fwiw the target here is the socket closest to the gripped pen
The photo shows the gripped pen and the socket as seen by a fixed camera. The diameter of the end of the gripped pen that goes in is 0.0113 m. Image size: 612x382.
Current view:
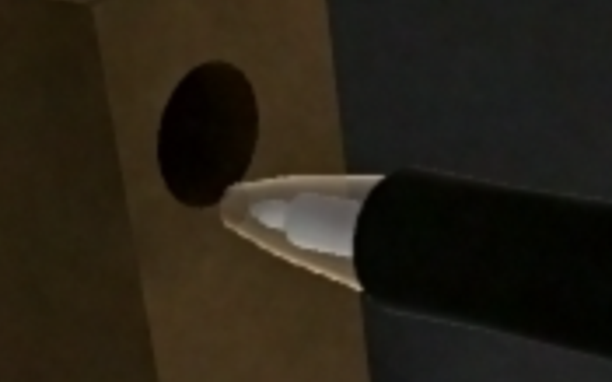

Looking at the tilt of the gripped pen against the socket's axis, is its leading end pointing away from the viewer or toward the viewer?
Away

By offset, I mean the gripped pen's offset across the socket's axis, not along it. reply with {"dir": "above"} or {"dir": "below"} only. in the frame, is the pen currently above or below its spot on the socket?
{"dir": "below"}

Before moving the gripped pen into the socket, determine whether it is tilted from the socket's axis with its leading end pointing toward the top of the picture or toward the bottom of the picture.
Down

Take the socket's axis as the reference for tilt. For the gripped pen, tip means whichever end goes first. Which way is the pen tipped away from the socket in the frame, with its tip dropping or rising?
dropping

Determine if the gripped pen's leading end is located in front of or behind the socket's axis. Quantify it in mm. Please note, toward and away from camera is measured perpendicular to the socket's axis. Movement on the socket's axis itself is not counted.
1.8 mm in front

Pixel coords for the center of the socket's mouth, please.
(209, 134)

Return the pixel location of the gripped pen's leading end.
(234, 205)

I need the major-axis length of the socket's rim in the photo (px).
150

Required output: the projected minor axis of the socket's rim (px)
98

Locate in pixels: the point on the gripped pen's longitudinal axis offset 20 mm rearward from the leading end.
(426, 243)

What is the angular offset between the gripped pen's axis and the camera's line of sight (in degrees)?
48

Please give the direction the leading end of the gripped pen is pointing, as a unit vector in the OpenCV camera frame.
[-0.74, -0.15, 0.66]

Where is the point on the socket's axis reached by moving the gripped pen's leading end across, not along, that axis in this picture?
(262, 146)

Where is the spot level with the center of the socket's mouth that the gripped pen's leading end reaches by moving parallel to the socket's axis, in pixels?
(181, 192)
